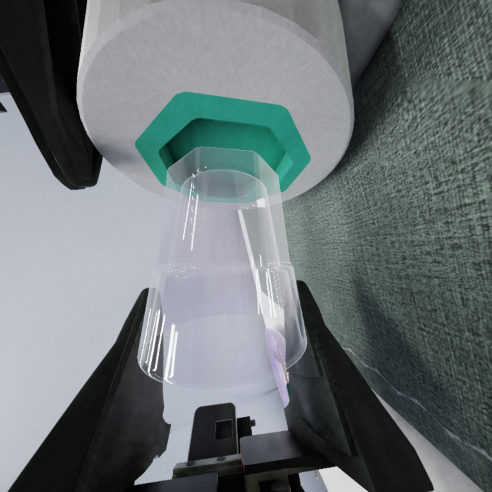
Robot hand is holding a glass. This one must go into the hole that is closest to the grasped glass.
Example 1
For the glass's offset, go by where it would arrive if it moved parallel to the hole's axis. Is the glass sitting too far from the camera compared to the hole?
Yes

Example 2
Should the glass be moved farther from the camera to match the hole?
No

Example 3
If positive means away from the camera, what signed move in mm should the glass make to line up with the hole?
-8.0 mm

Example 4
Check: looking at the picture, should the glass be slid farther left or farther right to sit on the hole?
Farther right
